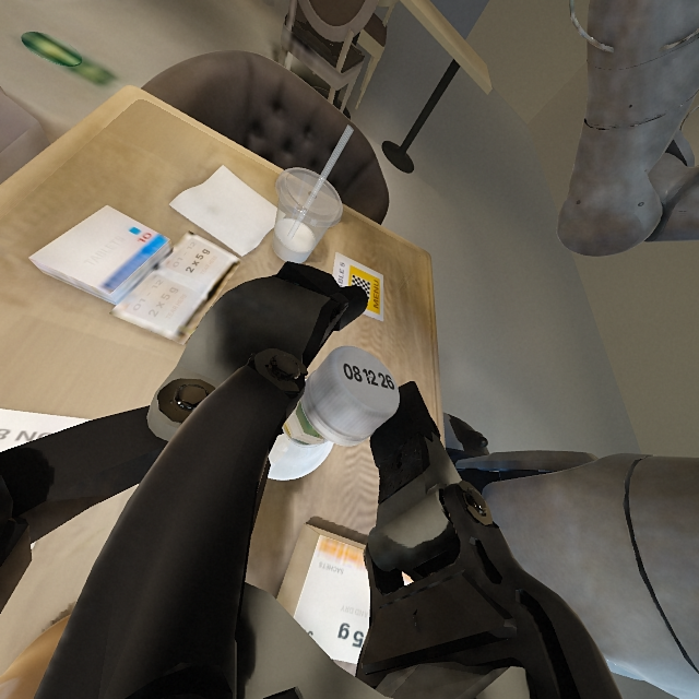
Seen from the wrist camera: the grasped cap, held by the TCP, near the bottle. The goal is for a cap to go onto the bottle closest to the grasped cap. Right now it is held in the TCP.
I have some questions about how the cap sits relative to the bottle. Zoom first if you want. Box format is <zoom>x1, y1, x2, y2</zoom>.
<zoom>240, 330, 390, 480</zoom>
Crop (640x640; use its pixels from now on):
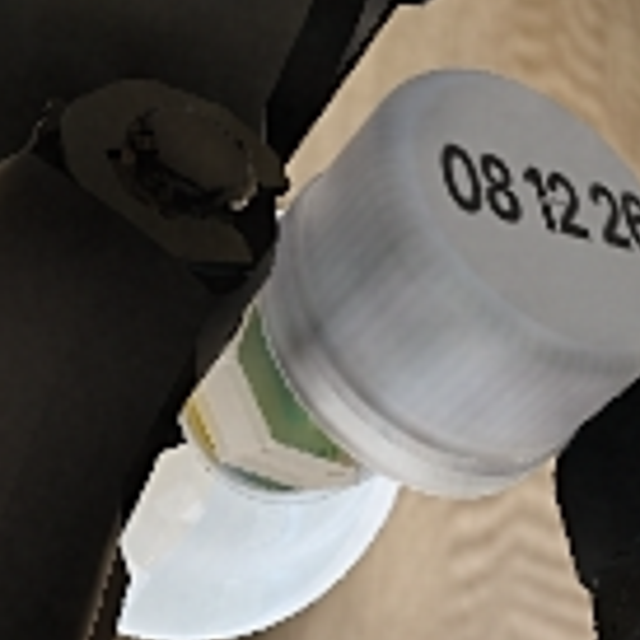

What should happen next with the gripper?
Swing the cap's tail end 17 degrees down in the image and 16 degrees towards the camera, pivoting on its leading end. Then push it straight on.

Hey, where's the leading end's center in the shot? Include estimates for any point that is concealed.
[412, 332]

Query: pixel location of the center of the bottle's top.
[349, 348]

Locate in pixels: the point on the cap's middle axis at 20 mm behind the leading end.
[537, 205]

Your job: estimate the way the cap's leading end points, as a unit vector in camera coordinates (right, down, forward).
[-0.53, 0.65, 0.55]

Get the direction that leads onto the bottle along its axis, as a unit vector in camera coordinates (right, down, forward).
[-0.46, 0.35, 0.82]

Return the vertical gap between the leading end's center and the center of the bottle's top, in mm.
15.4 mm

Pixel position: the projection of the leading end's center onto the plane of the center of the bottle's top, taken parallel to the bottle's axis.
[351, 354]
